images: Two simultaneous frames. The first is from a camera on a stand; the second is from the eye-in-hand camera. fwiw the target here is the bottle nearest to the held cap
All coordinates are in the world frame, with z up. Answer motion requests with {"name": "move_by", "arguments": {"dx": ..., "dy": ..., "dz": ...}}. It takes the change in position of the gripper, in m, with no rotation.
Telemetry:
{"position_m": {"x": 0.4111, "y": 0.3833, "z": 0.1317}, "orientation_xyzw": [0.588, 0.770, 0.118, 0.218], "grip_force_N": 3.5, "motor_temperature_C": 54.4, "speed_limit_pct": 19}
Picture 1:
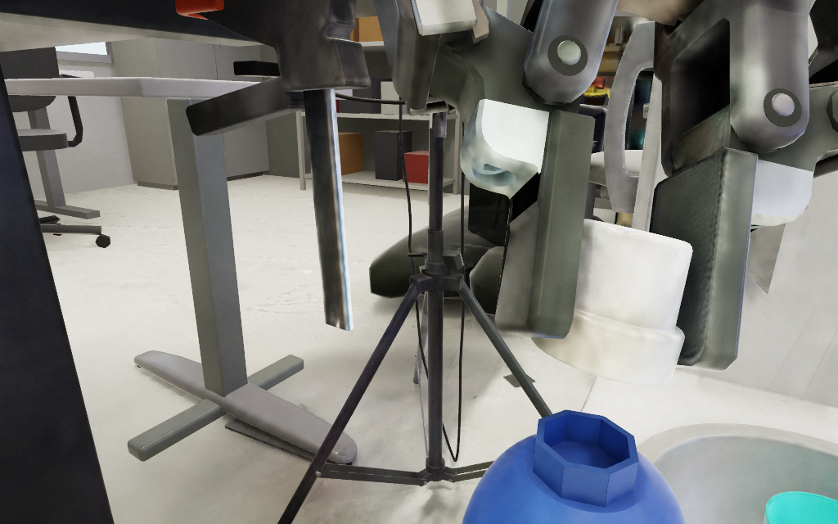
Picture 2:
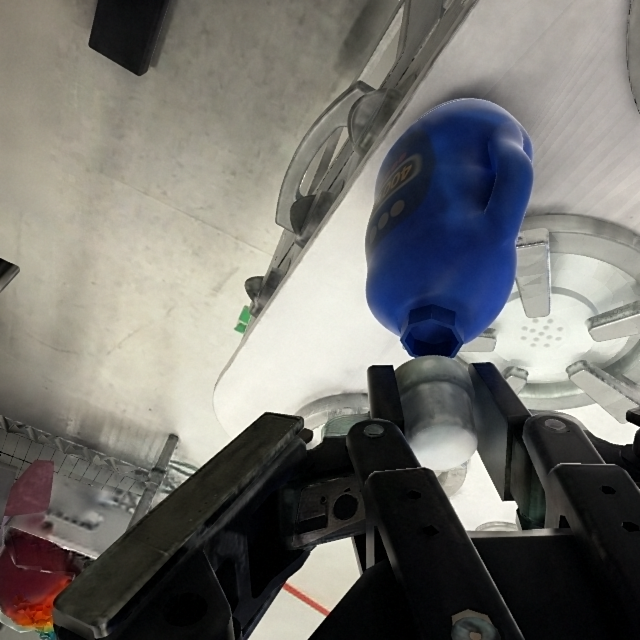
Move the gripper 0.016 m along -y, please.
{"name": "move_by", "arguments": {"dx": 0.0000, "dy": -0.0160, "dz": 0.0000}}

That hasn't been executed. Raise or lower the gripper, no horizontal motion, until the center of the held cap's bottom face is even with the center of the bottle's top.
{"name": "move_by", "arguments": {"dx": 0.0000, "dy": 0.0000, "dz": -0.0178}}
